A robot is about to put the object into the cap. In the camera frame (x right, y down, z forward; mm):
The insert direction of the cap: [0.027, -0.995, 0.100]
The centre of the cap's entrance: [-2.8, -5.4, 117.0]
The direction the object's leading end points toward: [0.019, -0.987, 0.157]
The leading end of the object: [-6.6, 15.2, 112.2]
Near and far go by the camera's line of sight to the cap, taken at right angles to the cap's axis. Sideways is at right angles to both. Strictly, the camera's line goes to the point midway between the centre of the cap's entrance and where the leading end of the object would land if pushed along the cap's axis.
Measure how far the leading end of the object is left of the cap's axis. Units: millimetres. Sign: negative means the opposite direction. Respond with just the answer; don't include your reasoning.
+3.4

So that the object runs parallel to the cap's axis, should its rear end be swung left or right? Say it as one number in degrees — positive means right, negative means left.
0

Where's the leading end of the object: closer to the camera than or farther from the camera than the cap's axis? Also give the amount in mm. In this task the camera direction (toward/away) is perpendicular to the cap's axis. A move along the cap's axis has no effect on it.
Closer, 2.6 mm

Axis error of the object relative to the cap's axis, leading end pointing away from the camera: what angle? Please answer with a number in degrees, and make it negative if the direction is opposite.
+3
